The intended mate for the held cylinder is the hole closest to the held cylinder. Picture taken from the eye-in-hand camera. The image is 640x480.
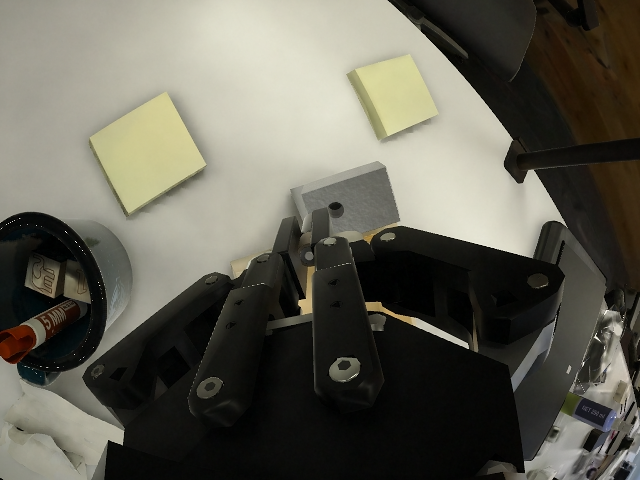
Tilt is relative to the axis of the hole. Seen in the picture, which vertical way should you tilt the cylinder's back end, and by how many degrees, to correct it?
Up, 2°
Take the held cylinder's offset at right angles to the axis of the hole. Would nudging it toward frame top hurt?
Yes
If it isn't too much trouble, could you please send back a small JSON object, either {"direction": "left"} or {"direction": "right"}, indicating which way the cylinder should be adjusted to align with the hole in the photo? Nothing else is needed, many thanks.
{"direction": "right"}
